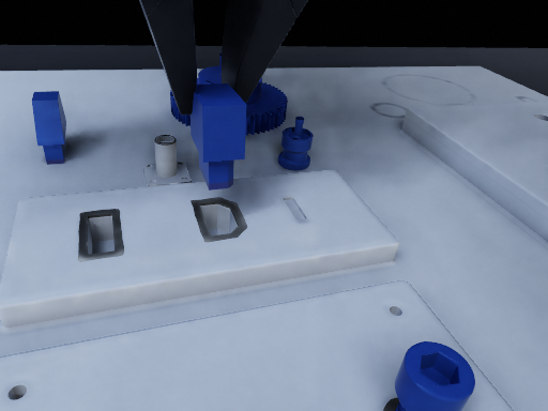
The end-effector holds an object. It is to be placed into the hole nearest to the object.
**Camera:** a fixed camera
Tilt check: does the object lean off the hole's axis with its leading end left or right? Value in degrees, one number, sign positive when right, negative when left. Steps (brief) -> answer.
Leading end at [216, 176]
20 mm back along its center line: [216, 115]
If it were straight, that would be at [217, 117]
The difference has a component of 1.5 px left
At about 3.46 px/mm, that's 1.5 / 3.46 = 0.4 mm
Its back end leans asin(0.4 / 20) = 1° that way, so its leading end points right
Answer: 1

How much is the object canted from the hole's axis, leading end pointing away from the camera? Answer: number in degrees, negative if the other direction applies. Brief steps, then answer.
If it were straight, the object would be seen about 60° from end-on
It's seen about 63° from end-on
Its back end leans 63 - 60 = 3° farther from the camera, so its leading end points closer to the camera
Answer: -3

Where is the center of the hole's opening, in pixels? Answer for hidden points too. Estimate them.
[219, 217]

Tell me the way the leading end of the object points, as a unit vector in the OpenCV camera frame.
[-0.06, 0.86, 0.50]

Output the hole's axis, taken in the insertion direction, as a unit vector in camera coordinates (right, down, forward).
[-0.09, 0.83, 0.55]

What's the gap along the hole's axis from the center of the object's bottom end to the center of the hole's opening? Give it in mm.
14.8 mm

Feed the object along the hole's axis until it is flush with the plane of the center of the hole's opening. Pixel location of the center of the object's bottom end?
[215, 214]
